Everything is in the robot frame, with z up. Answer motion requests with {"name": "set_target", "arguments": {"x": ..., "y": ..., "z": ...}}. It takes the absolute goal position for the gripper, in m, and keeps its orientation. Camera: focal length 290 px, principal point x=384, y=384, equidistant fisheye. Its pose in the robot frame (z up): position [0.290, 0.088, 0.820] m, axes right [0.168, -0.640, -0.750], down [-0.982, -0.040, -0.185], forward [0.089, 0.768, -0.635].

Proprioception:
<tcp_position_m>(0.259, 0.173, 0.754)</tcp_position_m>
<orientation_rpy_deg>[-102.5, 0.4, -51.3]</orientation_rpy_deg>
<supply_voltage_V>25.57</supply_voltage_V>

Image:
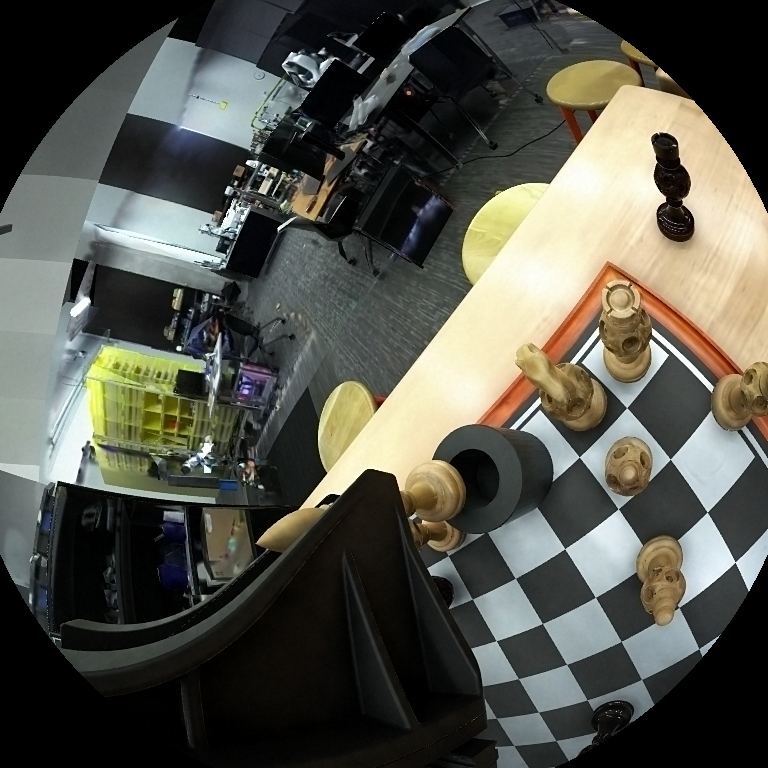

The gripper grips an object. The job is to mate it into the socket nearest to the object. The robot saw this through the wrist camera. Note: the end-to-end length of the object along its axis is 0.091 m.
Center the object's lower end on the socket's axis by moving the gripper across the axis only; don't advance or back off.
{"name": "set_target", "arguments": {"x": 0.265, "y": 0.165, "z": 0.754}}
